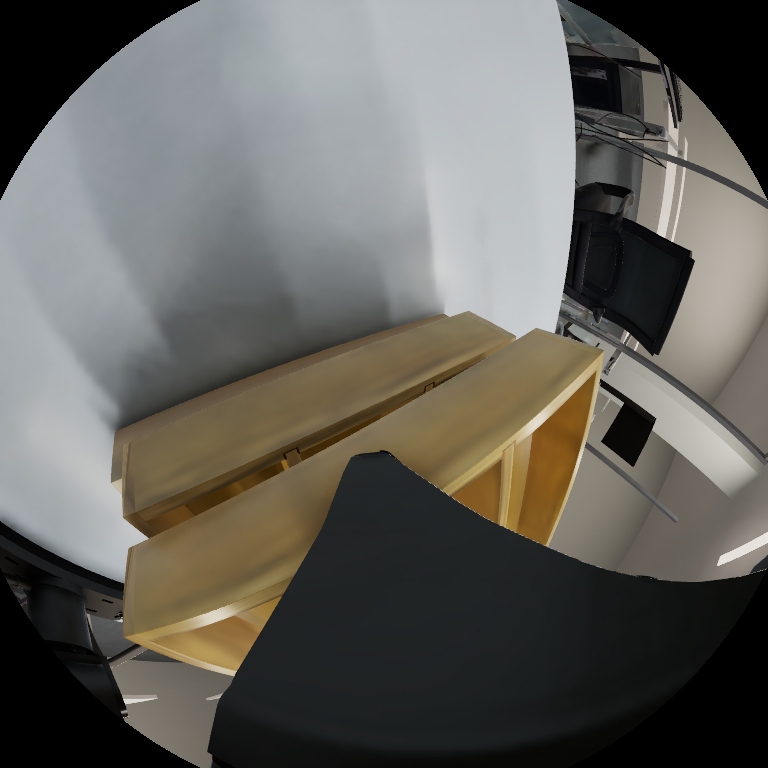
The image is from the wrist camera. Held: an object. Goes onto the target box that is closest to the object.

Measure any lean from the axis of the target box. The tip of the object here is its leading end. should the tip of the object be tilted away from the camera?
no
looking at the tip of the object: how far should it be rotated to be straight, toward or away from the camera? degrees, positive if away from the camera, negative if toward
-14.4°
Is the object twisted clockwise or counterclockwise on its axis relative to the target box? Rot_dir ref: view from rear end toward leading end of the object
counterclockwise
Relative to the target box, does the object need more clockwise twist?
Yes.
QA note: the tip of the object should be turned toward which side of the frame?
Left
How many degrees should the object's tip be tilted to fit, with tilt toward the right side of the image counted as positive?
-2.4°
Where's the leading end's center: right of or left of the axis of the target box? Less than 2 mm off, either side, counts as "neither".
right
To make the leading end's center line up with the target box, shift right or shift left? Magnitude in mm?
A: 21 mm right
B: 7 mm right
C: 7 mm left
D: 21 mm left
C
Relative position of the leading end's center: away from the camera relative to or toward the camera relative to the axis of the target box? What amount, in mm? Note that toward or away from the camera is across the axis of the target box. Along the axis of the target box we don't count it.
Can't tell exactly from this view: probably between 7 mm toward and 3 mm away. A closer look or another angle would help.
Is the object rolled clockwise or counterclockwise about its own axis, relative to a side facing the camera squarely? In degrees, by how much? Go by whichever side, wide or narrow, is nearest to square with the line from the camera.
clockwise, 4.5°
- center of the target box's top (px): [373, 531]
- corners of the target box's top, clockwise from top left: [121, 517], [517, 335], [449, 521], [293, 617]
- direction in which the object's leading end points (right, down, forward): [-0.48, -0.36, 0.80]
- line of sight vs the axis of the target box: 71.3°
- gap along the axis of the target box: 40 mm
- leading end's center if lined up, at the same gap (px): [407, 573]
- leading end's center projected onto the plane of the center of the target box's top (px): [379, 524]
